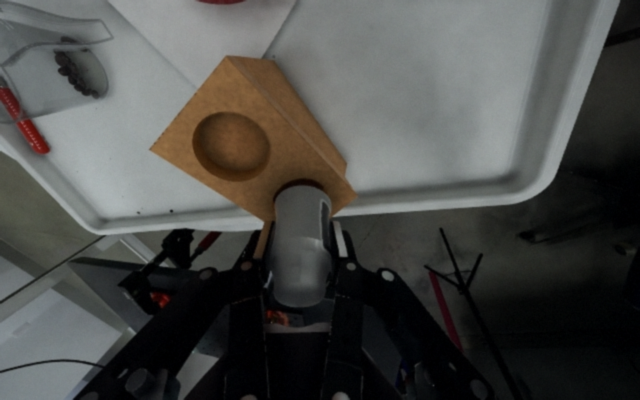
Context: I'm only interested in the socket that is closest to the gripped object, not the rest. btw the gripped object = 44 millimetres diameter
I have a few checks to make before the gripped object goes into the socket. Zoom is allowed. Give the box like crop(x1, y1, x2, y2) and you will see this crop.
crop(210, 120, 440, 350)
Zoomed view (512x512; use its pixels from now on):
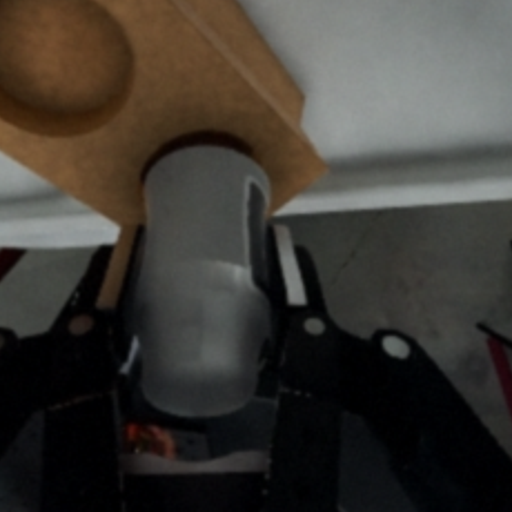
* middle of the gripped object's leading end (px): x=207, y=192
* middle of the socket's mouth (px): x=203, y=186
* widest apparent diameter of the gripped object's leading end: 125 px
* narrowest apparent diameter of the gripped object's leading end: 87 px
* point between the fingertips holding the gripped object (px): x=205, y=239
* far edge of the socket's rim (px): x=215, y=231
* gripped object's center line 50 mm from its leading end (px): x=202, y=322
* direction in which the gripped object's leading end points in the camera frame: [-0.03, -0.69, 0.72]
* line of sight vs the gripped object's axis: 46°
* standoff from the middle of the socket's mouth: 7 mm
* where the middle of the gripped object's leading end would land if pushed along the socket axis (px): x=204, y=181
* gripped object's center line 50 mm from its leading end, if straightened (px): x=237, y=301
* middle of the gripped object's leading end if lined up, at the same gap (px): x=206, y=197
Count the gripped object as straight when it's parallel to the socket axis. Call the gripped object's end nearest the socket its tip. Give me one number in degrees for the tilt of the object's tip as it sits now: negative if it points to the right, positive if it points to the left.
-13°
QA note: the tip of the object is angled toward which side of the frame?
Right
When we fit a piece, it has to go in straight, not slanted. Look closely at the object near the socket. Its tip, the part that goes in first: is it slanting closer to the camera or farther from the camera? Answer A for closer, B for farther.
A
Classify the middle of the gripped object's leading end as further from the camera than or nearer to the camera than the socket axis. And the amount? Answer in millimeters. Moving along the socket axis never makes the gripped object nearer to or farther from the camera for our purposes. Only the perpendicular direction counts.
nearer, 2 mm
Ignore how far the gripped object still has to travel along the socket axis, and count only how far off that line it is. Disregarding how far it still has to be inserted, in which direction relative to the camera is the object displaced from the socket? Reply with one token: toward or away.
toward
